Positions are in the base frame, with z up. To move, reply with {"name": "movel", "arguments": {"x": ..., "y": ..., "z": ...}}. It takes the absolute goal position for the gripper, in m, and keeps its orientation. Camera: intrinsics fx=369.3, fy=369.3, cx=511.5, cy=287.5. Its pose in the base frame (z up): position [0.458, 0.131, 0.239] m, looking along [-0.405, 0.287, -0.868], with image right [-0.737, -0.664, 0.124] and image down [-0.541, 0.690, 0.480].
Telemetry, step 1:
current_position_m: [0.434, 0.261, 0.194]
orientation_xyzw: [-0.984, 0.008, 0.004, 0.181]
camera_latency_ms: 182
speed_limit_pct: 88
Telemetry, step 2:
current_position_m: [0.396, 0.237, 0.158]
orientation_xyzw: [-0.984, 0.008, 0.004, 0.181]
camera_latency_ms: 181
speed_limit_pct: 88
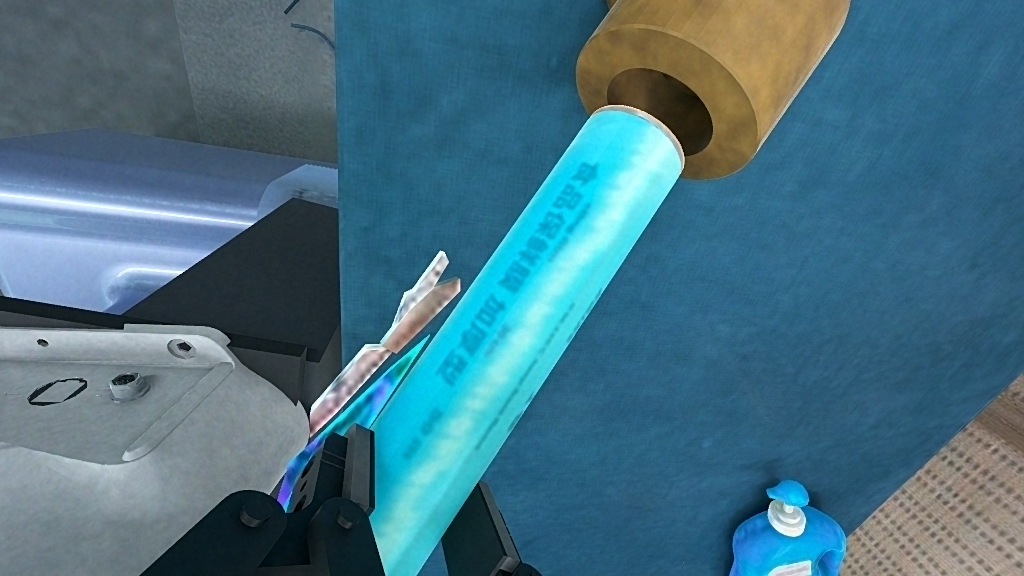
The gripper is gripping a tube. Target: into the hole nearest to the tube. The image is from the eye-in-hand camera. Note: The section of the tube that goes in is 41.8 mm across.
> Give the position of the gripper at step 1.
[0.434, 0.261, 0.194]
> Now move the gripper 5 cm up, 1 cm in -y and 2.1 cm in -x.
{"name": "movel", "arguments": {"x": 0.375, "y": 0.227, "z": 0.208}}
